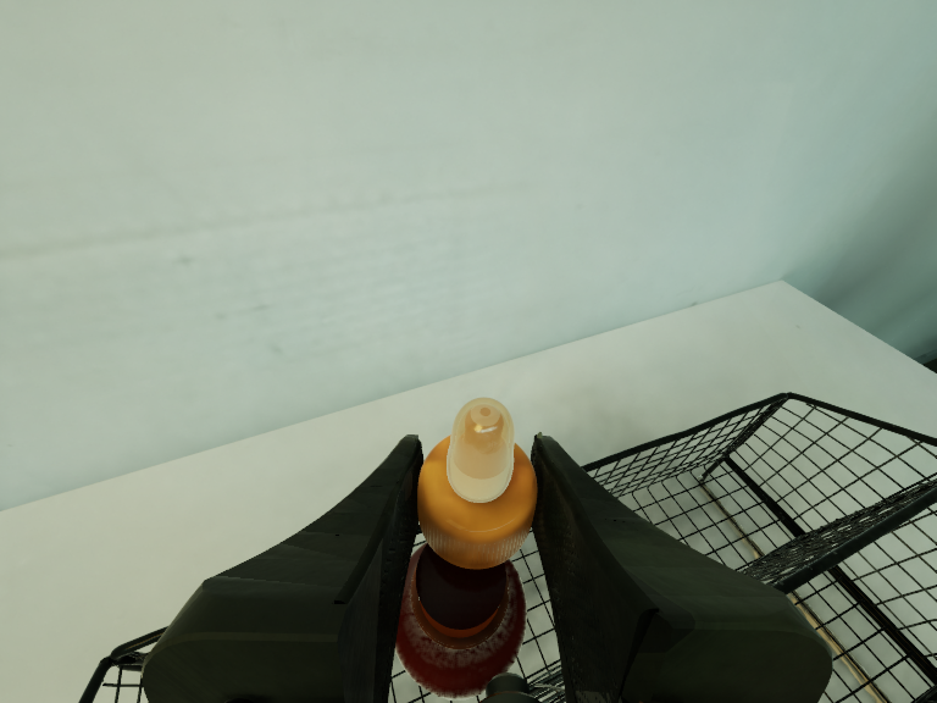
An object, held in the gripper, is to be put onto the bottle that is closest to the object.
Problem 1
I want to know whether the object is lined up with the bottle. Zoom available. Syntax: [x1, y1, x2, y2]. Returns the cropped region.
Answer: [300, 283, 720, 703]
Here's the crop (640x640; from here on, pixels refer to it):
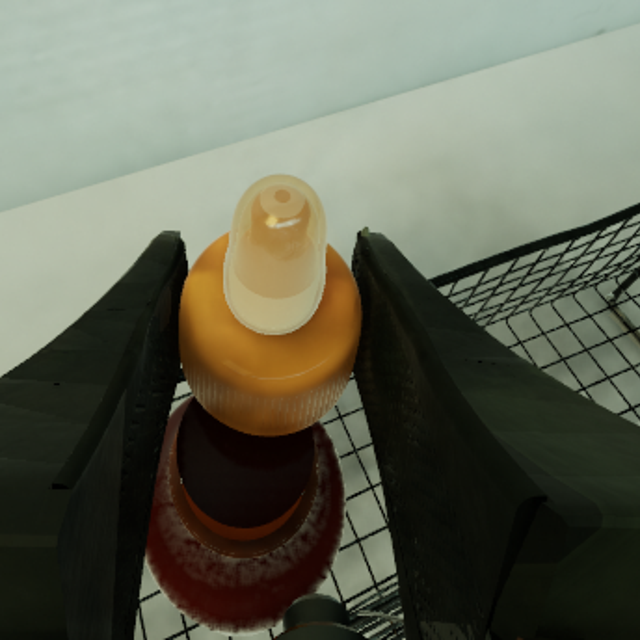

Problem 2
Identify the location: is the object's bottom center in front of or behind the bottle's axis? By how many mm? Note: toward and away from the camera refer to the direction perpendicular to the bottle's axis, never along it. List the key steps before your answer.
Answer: Bottom at [266, 340], bottle at [245, 442]
Gap along the axis ≈ 6.6 mm
Pushed straight on, it lands at [265, 353]
Its miss has a component of 90.4 px away from the viewer
Scale that way ≈ 5.75 px/mm
Offset = 90.4 / 5.75 = 15.7 mm
Final answer: 15.7 mm behind

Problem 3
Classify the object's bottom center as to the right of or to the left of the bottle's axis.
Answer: Right

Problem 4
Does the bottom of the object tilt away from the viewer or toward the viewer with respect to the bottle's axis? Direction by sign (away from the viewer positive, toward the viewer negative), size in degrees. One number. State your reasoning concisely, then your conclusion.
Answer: If it were straight, the object would be seen about 21° from end-on
It's seen about 22° from end-on
Its upper end leans 22 - 21 = 1° away from the viewer, so its bottom points toward the viewer
Final answer: -1
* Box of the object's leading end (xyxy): [180, 261, 353, 437]
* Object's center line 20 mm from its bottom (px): [270, 290]
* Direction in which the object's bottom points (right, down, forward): [-0.02, 0.70, 0.71]
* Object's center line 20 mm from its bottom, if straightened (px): [270, 292]
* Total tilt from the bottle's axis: 1 degree
